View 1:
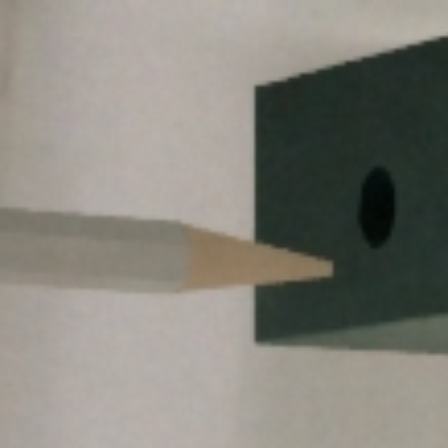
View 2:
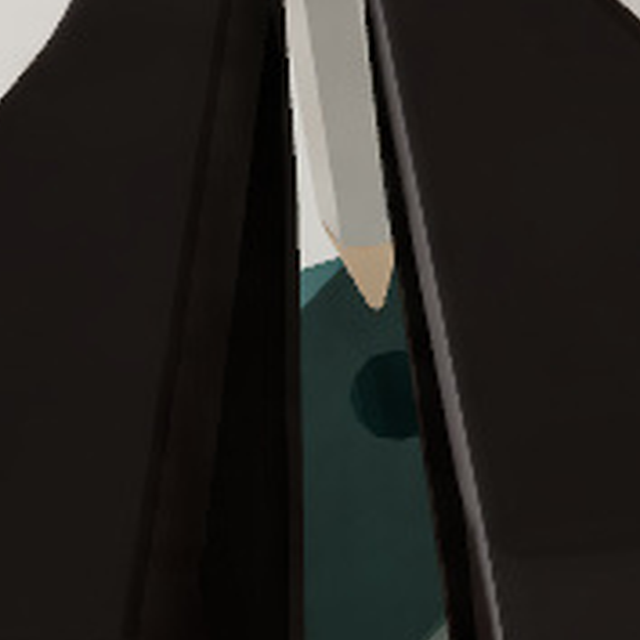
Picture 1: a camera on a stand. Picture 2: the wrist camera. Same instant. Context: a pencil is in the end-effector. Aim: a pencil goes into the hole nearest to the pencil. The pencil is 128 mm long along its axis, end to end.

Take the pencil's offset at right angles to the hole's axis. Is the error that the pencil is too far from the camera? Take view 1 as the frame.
Yes
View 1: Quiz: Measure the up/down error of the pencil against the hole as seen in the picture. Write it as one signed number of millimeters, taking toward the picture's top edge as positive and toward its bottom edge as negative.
-5 mm
